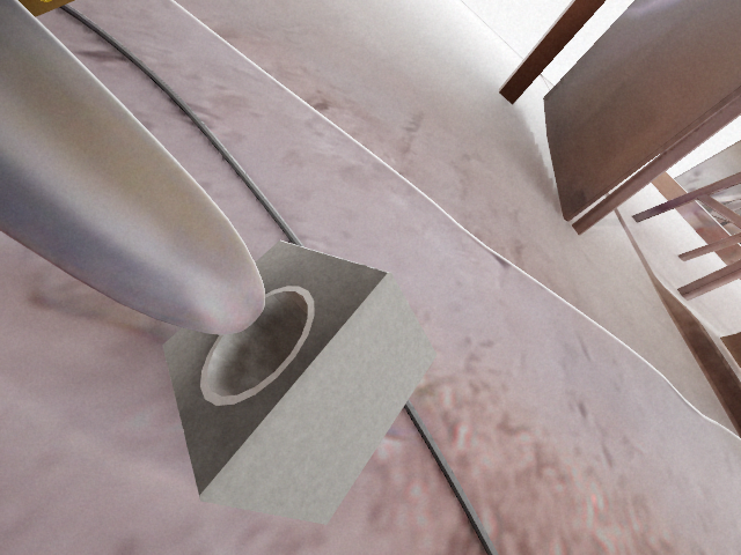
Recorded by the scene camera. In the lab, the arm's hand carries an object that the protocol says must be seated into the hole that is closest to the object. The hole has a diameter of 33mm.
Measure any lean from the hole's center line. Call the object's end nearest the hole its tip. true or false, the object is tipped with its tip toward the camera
true
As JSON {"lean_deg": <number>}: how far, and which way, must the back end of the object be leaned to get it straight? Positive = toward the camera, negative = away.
{"lean_deg": 7}
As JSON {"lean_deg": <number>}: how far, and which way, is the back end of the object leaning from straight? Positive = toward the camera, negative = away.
{"lean_deg": -7}
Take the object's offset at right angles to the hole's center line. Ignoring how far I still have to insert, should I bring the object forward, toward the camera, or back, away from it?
I should bring it forward.
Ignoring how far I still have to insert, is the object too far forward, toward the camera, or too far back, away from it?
It's too far back.
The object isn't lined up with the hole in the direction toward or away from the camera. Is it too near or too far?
Too far
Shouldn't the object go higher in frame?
No
